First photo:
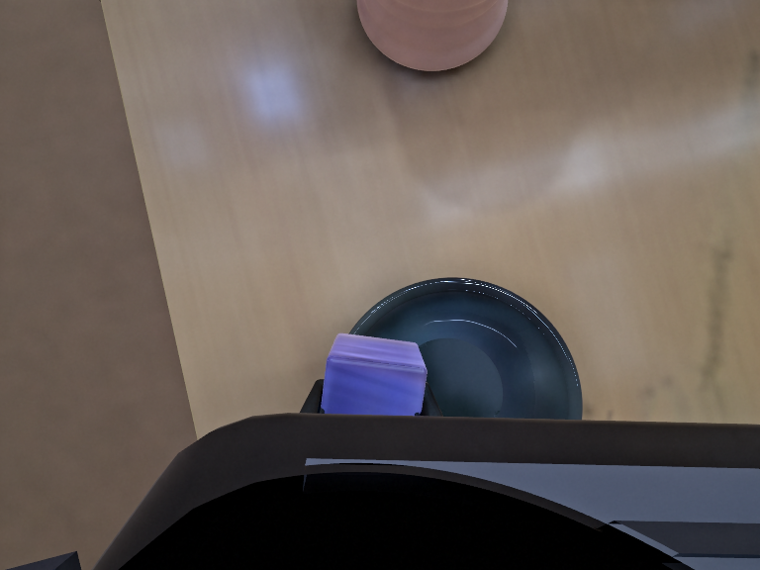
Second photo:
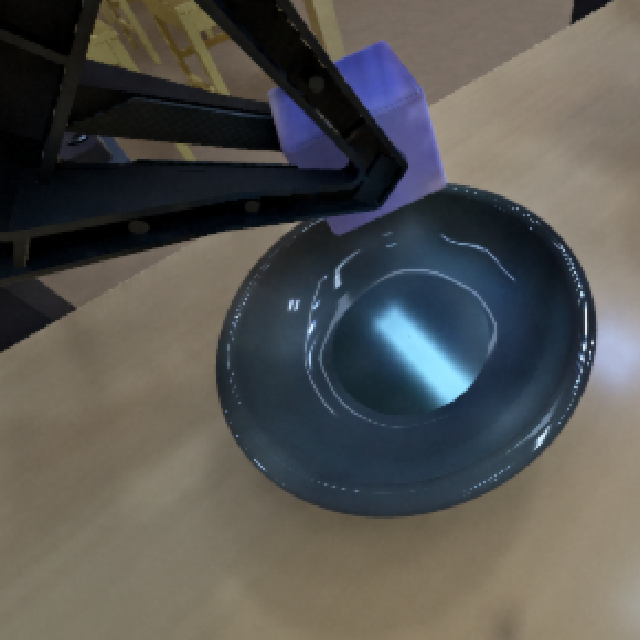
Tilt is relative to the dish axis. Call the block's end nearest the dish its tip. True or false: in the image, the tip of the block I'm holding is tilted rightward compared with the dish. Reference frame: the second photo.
True
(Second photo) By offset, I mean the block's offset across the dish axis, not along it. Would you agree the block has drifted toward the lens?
No
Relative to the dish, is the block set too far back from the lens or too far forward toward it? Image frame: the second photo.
Too far back from the lens, 31.2 mm.
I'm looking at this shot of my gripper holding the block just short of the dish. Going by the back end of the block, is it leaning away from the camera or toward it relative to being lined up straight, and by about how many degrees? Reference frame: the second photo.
Toward the camera, 3°
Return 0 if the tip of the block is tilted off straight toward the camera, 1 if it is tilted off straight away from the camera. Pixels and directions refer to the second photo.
1
